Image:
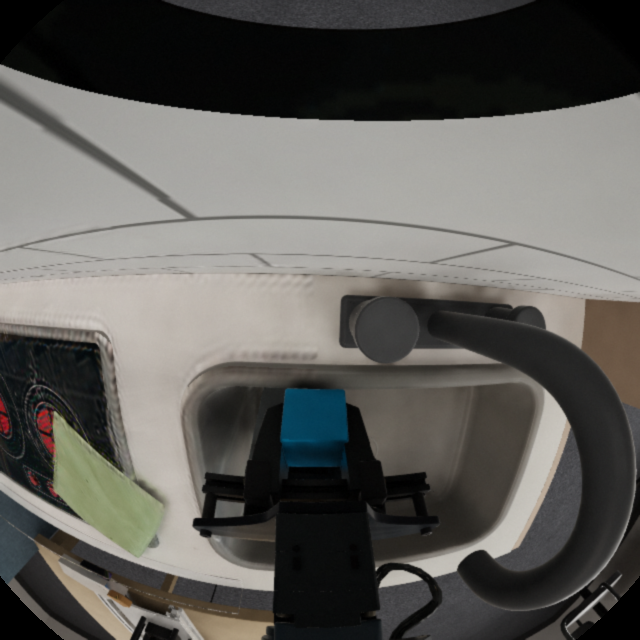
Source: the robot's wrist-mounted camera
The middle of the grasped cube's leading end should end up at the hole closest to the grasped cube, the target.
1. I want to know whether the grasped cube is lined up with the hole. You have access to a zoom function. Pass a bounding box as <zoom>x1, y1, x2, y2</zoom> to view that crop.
<zoom>250, 390, 390, 530</zoom>
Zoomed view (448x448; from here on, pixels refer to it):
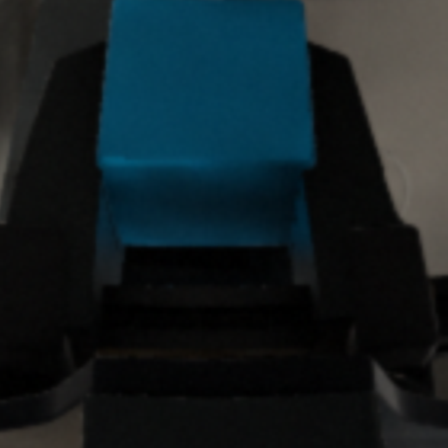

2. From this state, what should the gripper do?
Tilt the grasped cube's back end 6° farther from the camera, pivoting on its leading end. Move the grasped cube 6.9 mm left. Then guide it straight in.

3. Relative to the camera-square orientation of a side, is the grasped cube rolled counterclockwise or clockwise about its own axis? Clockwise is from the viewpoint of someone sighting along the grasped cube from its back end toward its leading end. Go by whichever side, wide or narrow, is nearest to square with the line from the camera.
Counterclockwise

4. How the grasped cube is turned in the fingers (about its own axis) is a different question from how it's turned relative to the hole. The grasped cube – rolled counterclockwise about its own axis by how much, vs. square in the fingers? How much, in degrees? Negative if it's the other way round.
-2

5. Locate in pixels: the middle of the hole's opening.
x=161, y=182

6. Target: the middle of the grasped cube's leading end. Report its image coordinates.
x=202, y=168

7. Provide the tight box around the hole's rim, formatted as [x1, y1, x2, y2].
[52, 99, 259, 272]

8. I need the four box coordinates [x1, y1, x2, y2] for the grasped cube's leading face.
[106, 89, 294, 251]

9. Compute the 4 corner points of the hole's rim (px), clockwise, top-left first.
x=76, y=99, x=256, y=111, x=259, y=272, x=52, y=259

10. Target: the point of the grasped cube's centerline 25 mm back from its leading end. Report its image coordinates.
x=209, y=92

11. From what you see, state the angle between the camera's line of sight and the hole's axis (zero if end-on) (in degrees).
32°

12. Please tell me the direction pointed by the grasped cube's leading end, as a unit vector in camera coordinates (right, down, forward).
[-0.06, 0.79, 0.61]

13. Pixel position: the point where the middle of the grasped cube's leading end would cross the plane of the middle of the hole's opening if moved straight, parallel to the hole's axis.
x=200, y=187

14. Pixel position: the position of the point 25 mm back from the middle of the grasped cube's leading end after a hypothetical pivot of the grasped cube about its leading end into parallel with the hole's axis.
x=211, y=79

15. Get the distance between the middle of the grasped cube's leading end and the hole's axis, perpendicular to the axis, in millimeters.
6.9 mm
